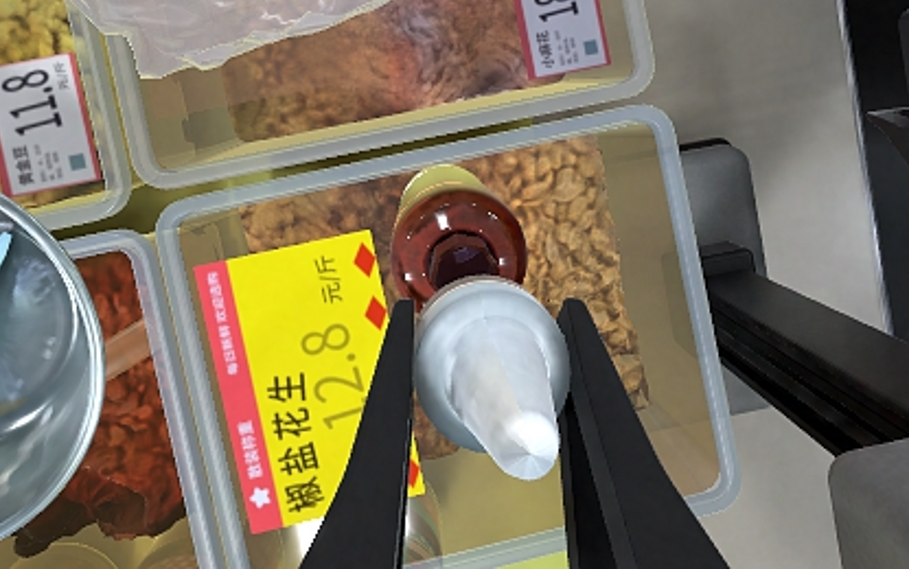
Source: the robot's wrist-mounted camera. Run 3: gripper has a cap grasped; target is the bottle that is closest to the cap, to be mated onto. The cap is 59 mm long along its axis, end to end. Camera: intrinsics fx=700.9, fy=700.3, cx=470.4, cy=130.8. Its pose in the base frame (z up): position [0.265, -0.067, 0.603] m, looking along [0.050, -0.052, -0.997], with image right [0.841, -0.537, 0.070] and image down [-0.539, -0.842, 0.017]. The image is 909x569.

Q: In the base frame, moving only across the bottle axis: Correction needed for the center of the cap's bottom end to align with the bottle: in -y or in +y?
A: -y
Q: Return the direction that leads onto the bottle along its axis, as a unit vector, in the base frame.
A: [0.00, 0.00, -1.00]
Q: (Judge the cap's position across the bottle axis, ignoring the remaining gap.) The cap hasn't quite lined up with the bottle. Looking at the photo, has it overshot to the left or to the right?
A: It has overshot to the left.
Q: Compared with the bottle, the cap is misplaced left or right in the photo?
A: Left
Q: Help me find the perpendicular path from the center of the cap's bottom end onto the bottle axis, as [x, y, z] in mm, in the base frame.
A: [-1.4, -5.8, 0.0]
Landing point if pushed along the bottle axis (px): (458, 260)
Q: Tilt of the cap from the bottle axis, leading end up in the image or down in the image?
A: Down
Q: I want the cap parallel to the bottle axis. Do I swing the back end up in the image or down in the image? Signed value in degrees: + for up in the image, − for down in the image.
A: -7
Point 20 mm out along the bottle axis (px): (469, 293)
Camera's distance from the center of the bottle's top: 22.6 cm
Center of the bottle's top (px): (465, 277)
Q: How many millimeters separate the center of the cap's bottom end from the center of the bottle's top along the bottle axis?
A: Unclear from nearly end-on: about 79 to 102 mm. A side view would settle it.
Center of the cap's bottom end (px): (481, 346)
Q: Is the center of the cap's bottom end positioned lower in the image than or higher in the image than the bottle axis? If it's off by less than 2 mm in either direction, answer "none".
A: Higher
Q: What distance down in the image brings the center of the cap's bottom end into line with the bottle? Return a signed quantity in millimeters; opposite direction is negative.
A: 6
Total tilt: 7 degrees
